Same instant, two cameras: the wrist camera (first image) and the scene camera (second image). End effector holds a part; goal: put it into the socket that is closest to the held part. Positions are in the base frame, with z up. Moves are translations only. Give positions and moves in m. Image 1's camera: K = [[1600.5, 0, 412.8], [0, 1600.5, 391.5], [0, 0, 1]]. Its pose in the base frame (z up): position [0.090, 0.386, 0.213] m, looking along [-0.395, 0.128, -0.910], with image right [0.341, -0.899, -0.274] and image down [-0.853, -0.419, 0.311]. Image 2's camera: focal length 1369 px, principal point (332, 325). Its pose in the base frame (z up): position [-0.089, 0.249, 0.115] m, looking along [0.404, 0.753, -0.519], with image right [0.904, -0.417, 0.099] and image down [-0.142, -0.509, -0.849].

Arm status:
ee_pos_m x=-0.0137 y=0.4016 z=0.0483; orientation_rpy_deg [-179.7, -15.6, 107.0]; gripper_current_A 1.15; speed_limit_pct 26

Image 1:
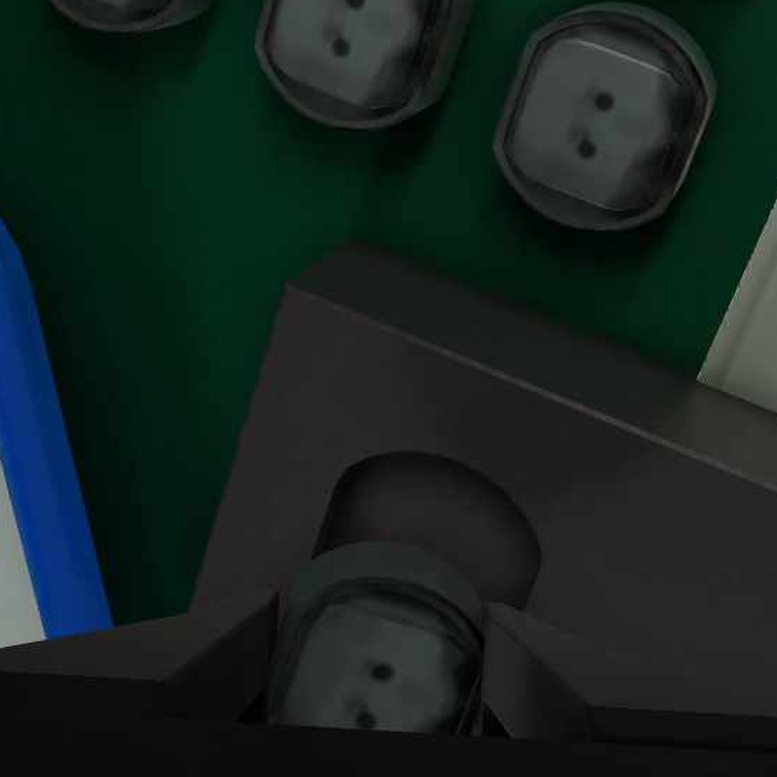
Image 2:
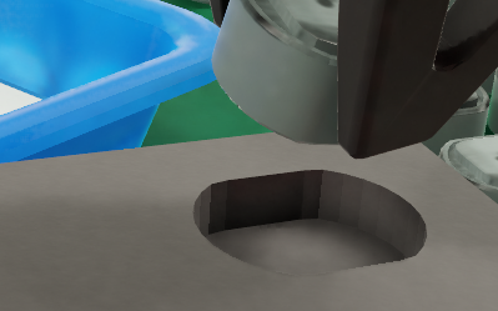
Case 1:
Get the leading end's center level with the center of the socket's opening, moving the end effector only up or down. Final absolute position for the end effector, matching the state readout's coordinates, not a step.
x=-0.0137 y=0.4016 z=0.0295
